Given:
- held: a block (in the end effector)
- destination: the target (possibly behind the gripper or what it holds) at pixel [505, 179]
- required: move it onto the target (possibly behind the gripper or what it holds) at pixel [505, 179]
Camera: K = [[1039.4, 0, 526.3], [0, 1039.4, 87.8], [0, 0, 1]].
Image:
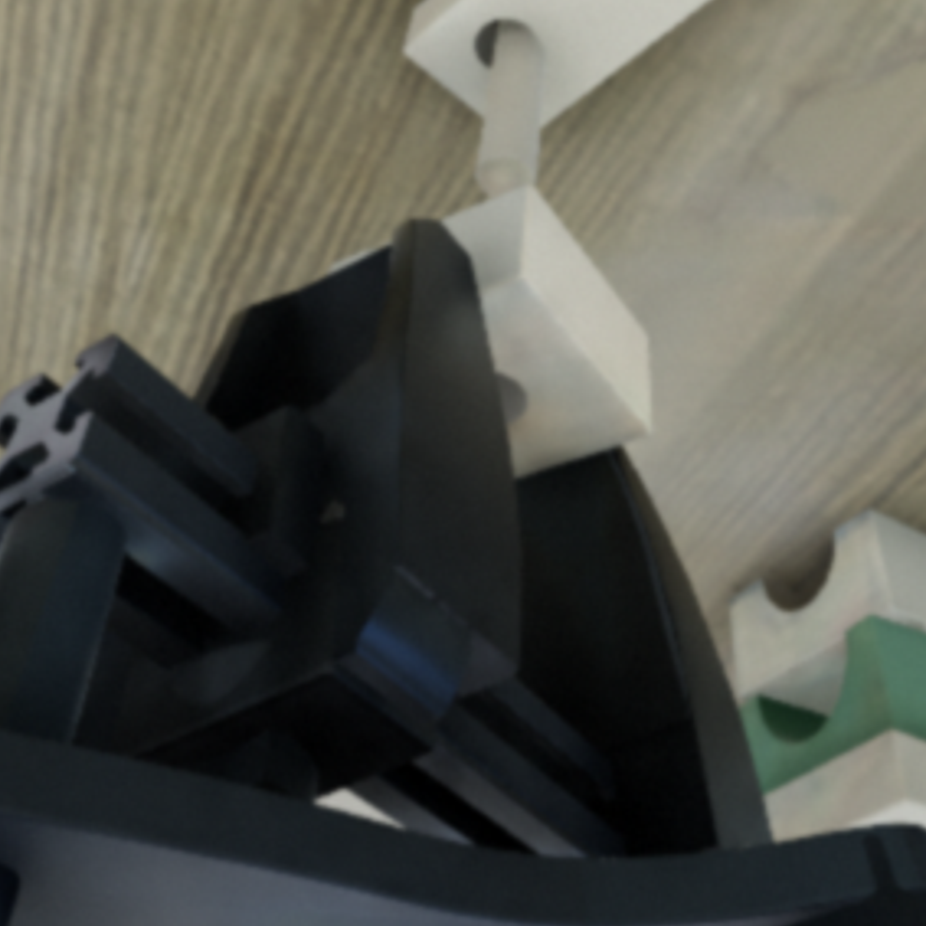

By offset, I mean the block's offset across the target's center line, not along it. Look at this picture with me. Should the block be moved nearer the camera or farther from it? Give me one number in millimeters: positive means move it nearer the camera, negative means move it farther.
-4.8 mm
